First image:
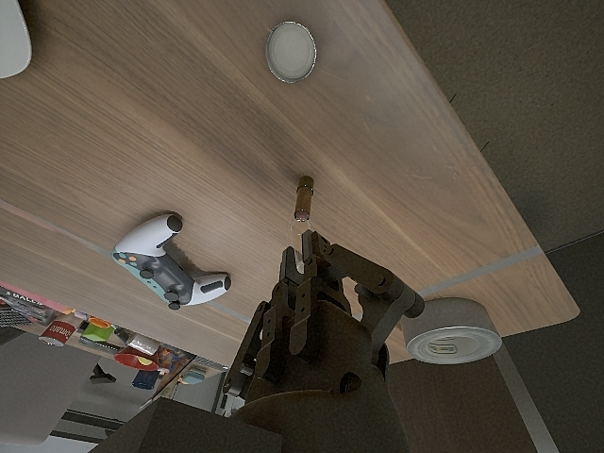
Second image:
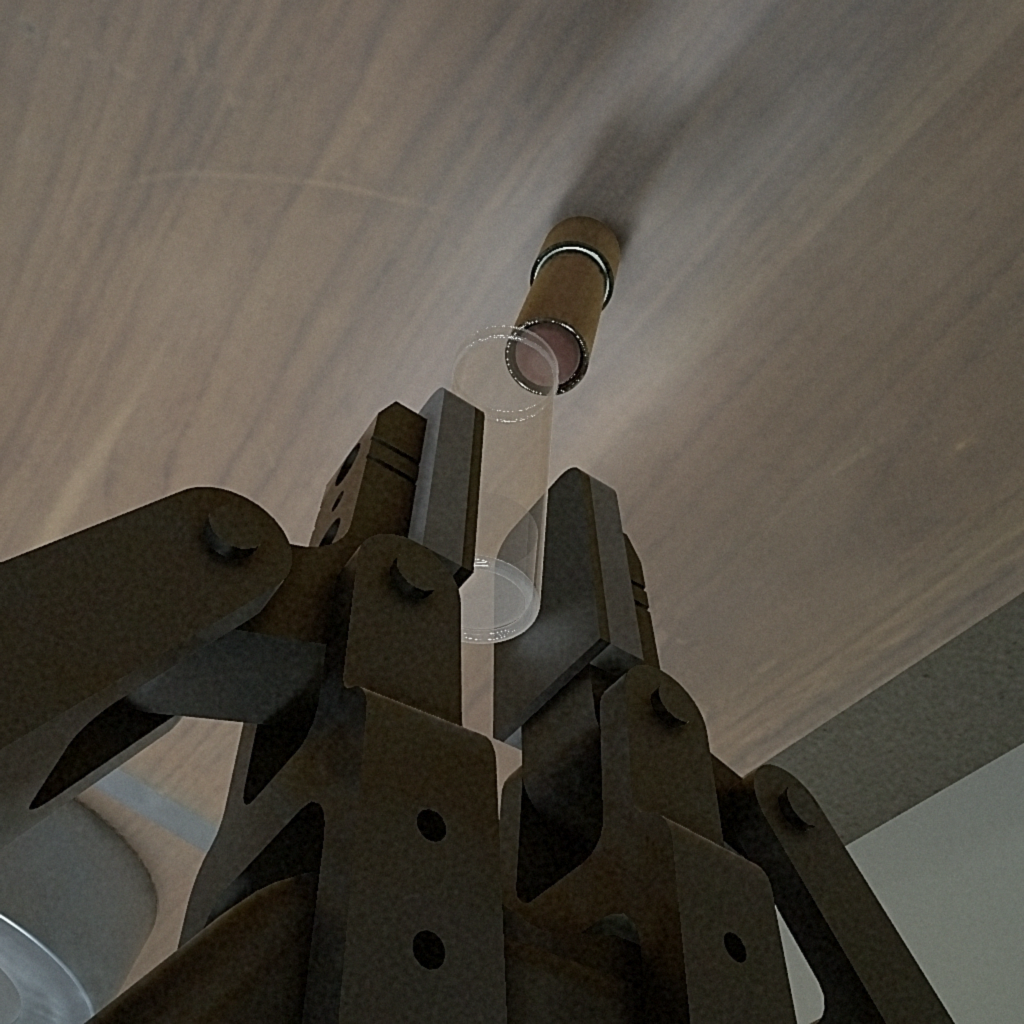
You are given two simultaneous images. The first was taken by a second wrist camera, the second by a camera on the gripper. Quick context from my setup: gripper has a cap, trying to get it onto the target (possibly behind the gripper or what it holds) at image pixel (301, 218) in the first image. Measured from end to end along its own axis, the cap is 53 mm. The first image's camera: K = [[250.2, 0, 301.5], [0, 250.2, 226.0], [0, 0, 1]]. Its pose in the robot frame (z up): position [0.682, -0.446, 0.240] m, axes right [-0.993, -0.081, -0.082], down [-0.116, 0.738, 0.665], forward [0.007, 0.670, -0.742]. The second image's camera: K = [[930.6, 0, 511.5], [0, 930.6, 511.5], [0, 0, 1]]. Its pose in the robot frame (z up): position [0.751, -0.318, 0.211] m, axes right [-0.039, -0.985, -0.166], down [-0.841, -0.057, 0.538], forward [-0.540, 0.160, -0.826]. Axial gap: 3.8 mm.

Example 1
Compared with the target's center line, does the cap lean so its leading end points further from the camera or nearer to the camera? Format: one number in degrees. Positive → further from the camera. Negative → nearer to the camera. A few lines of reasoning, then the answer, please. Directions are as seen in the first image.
If it were straight, the cap would be seen about 42° from end-on
It's seen about 38° from end-on
Its back end leans 42 - 38 = 4° nearer to the camera, so its leading end points further from the camera
Answer: +4

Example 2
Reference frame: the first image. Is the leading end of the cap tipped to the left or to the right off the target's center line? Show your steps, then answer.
Leading end at (300, 225)
10 mm back along its center line: (301, 232)
If it were straight, that would be at (299, 232)
The difference has a component of 2.1 px to the right
At about 1.11 px/mm, that's 2.1 / 1.11 = 1.9 mm
Its back end leans asin(1.9 / 10) = 11° that way, so its leading end points to the left
Answer: Left

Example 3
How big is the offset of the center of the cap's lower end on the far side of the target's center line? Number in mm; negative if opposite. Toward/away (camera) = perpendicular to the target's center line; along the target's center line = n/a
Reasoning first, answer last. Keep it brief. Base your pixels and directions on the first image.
The first image: leading end at (300, 225), target at (301, 218)
The second image: leading end at (505, 369), target at (544, 365)
Let g be the gap along the axis, d the offset away from the first image's camera, and s the offset to the right in the first image
s ≈ -0.5 mm
In the first image it looks 7.1 mm out along the axis: 0.65 g + 0.76 d = 7.1
In the second image it looks -5.9 mm across the axis (right is positive): -0.96 d + 0.3 s = -5.9
Solving: g = 3.9 mm, d = 6.0 mm
Answer: +6.0

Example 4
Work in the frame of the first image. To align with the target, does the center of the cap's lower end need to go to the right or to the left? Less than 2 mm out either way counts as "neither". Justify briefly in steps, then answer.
Leading end at (300, 225), target at (301, 218)
Gap along the axis ≈ 3.8 mm
Pushed straight on, it lands at (300, 222)
Its miss has a component of 0.5 px to the left
Scale that way ≈ 1.07 px/mm
Offset = 0.5 / 1.07 = 0.5 mm
Answer: neither
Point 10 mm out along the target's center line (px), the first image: (300, 225)
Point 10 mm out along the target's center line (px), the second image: (535, 389)
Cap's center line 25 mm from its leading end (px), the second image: (493, 466)
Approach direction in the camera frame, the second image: [0.17, -0.54, 0.83]
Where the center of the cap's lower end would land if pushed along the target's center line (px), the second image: (509, 360)

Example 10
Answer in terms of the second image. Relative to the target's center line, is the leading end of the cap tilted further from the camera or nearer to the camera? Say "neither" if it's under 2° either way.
Nearer

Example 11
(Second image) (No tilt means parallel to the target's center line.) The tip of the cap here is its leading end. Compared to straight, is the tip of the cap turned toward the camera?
Yes
